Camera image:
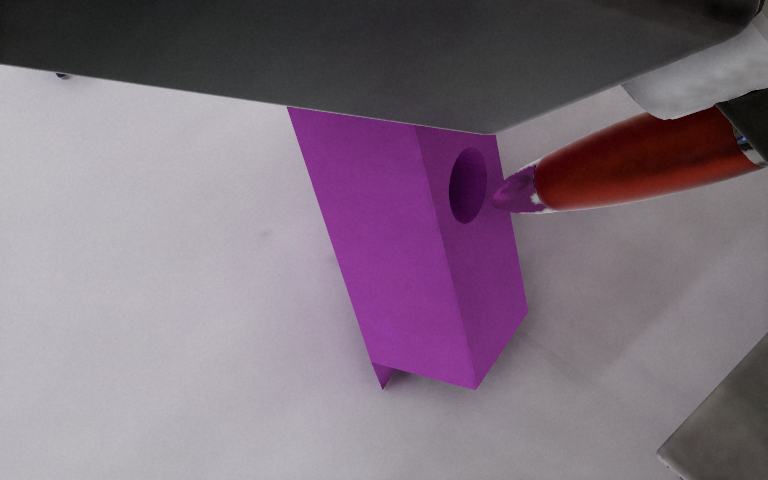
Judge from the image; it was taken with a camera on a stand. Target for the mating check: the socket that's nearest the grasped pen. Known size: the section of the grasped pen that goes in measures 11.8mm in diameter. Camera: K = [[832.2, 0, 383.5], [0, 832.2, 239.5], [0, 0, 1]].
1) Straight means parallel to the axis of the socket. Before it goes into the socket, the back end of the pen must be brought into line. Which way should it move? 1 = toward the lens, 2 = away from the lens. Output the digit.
2
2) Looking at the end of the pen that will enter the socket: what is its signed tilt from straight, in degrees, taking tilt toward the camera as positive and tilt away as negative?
-23°
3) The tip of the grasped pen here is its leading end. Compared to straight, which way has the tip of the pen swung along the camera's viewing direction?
Away from the camera
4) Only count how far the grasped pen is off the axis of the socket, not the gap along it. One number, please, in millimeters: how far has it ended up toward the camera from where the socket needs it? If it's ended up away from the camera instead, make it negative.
-6.2 mm
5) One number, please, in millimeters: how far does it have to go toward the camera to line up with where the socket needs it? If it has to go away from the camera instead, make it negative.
+6.2 mm
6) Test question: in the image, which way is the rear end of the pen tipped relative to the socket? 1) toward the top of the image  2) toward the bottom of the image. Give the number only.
1
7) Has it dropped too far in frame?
Yes
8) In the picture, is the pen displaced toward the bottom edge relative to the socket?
Yes
